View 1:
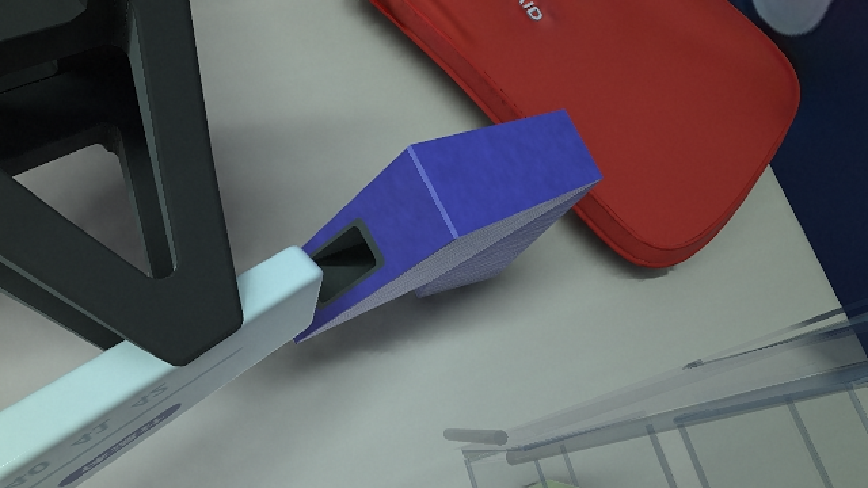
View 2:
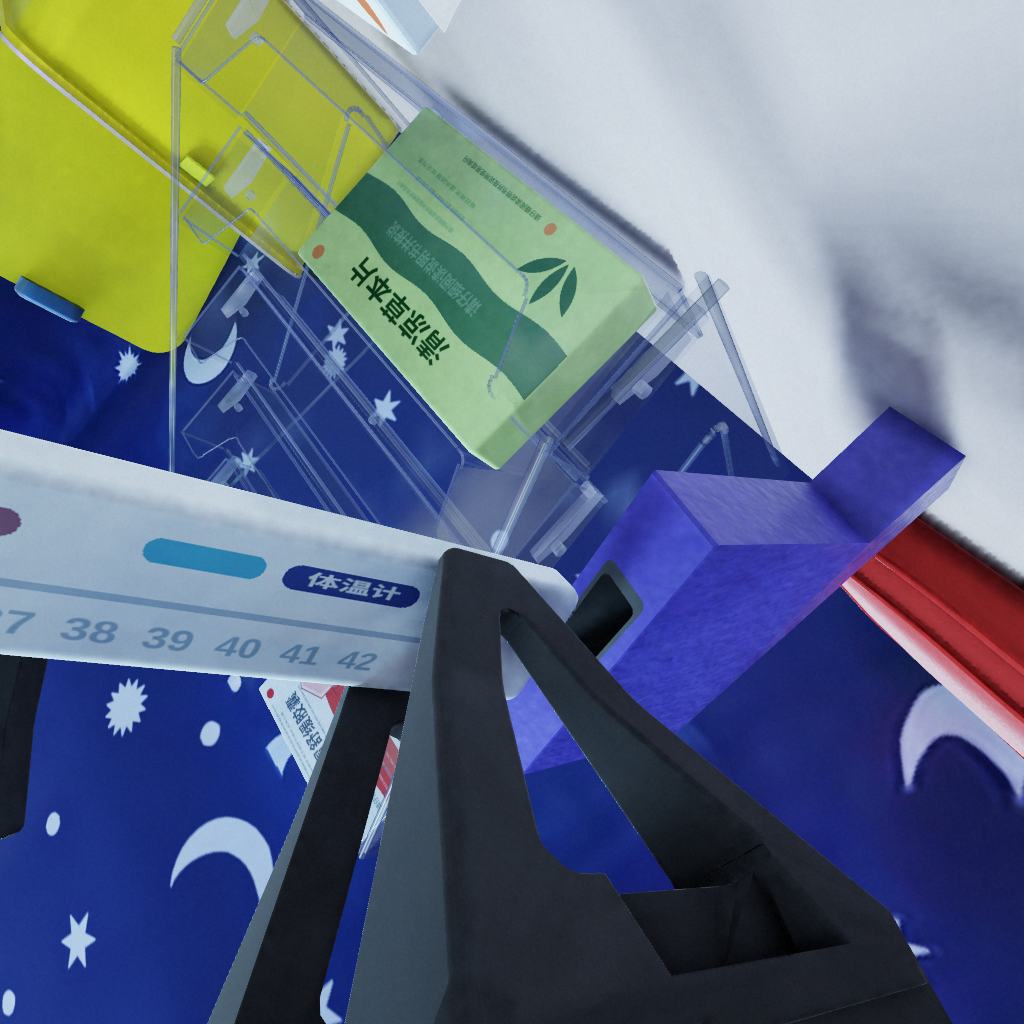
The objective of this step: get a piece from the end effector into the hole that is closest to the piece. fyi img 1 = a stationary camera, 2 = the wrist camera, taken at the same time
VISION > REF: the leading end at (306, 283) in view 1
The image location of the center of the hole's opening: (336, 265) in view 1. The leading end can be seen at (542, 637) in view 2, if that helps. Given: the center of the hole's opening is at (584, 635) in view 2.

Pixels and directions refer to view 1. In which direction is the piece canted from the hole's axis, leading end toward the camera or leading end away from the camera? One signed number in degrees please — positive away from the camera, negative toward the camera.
-7
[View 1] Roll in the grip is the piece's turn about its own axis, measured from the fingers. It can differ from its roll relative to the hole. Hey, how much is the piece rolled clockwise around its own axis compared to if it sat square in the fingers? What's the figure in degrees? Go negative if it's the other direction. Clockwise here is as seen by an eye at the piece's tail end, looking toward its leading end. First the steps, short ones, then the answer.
Across its leading end, its midline runs from (293, 267) to (320, 299)
Square in the fingers, that would run from (294, 264) to (319, 302)
So it's rolled about 19° counterclockwise
Answer: -19
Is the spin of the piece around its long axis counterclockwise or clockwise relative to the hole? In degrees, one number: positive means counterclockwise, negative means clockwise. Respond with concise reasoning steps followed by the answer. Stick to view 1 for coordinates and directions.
Across its leading end, its midline runs from (293, 267) to (320, 299)
Matched to the hole, that would run from (294, 265) to (319, 301)
So it's rolled about 16° counterclockwise
Answer: 16
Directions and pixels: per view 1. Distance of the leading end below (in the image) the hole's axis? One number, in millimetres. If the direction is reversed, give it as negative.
1.5
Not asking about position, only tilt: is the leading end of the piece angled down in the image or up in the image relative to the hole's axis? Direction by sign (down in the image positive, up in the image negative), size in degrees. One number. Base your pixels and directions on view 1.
-10
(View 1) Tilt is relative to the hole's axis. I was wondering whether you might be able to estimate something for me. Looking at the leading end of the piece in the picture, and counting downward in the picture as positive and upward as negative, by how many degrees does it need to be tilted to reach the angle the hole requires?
+10°
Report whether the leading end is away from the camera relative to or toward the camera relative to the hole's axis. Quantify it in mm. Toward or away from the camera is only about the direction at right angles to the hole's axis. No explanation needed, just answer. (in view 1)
toward, 1.4 mm
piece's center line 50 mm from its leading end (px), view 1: (89, 420)
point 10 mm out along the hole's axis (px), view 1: (302, 277)
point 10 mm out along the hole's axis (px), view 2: (549, 640)
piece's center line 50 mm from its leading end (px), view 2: (319, 598)
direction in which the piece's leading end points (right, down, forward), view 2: [0.78, 0.23, 0.58]
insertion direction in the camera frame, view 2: [0.80, 0.02, 0.60]
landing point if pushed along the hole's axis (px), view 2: (578, 632)
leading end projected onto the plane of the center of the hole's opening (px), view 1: (342, 269)
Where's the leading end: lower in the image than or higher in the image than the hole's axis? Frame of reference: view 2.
higher
